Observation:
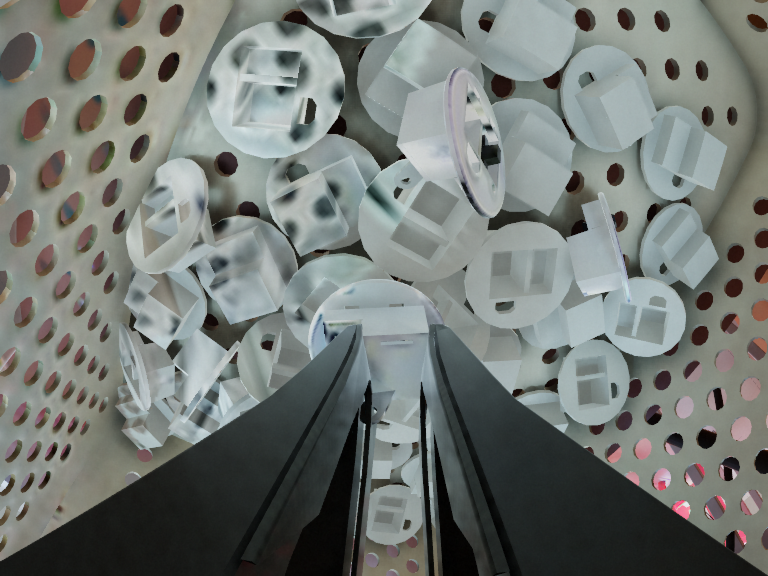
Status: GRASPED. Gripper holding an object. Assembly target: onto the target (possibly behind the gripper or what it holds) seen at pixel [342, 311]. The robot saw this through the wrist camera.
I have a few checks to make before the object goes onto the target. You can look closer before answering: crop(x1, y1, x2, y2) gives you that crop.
crop(250, 160, 550, 460)
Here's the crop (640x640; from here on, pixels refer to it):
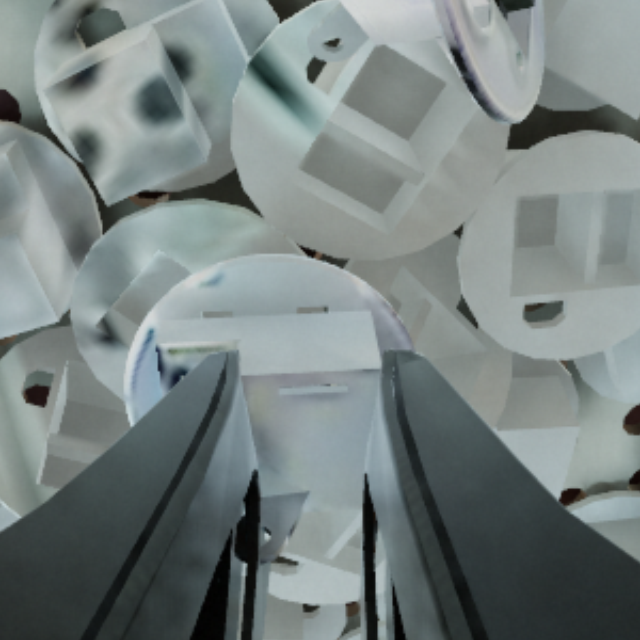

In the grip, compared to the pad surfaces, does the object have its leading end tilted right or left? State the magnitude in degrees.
Left, 4°

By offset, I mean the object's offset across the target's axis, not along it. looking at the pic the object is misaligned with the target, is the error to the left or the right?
to the right

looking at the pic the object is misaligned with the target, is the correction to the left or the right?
to the left

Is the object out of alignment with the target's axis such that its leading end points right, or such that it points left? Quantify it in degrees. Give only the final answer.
Right, 1°

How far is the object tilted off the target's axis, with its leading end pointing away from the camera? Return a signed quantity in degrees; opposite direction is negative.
8
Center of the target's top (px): (196, 322)
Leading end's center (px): (272, 387)
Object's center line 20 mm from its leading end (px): (275, 488)
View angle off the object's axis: 29°
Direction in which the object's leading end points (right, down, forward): [-0.03, -0.35, 0.94]
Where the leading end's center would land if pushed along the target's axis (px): (269, 322)
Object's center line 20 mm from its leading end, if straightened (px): (277, 509)
